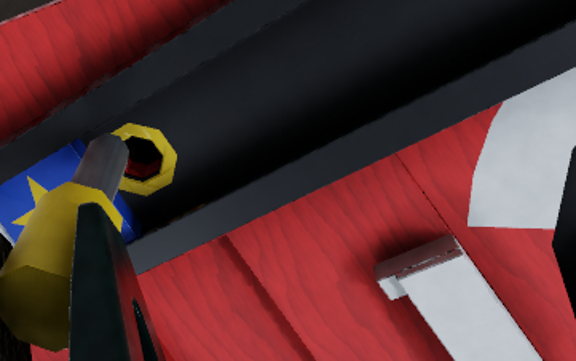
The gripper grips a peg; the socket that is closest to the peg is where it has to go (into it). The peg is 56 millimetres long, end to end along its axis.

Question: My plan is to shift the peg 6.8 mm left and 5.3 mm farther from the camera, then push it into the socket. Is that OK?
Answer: Not yet. That move goes the wrong way. Swing the peg's back end 6° closer to the camera, pivoting on its leading end. Shift the peg 6.8 mm right and 5.3 mm farther from the camera. Then push it straight in.
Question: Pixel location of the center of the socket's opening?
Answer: [137, 159]
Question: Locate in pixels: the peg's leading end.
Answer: [111, 147]
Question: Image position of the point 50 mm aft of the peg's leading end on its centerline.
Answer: [51, 286]
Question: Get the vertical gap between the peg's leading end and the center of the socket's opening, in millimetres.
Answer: 11.2 mm
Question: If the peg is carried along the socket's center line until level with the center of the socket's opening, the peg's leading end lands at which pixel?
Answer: [119, 130]
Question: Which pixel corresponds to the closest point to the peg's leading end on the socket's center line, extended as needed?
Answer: [130, 178]
